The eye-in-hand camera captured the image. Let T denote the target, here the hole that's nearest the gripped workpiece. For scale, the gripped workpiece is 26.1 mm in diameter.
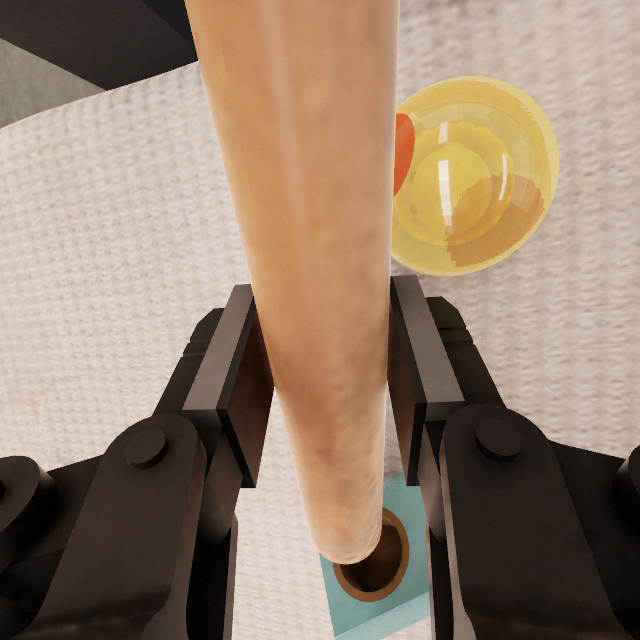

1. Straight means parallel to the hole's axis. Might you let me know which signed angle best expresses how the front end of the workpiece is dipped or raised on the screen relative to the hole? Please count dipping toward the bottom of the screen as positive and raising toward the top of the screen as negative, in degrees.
+18°
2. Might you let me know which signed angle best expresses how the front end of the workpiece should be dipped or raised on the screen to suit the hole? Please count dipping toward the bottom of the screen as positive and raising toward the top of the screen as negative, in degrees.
-18°
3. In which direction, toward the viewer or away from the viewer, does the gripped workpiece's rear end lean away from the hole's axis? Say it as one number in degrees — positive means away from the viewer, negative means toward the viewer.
-19
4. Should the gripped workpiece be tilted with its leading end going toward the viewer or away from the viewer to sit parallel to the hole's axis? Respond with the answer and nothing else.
toward
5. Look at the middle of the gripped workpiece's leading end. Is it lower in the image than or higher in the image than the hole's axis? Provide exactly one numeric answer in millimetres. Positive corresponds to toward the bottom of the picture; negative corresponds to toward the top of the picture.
-2.0
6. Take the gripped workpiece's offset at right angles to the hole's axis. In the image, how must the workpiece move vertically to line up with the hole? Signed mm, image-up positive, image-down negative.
-2.0 mm
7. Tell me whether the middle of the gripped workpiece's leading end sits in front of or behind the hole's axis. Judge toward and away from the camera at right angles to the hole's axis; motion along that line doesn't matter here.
behind
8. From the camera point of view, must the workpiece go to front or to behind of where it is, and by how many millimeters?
To front, 1.6 mm
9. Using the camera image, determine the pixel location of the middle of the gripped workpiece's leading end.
(344, 524)
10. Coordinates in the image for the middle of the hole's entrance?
(368, 549)
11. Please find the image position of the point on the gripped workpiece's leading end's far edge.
(319, 500)
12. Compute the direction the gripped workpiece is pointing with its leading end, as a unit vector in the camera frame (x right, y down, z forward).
[0.09, 0.79, 0.60]
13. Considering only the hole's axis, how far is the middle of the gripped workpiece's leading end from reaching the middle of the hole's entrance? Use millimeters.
19.7 mm
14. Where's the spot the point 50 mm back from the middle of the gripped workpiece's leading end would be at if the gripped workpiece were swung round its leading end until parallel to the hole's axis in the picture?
(262, 460)
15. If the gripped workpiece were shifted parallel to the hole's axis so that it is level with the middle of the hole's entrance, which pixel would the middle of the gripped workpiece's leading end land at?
(368, 542)
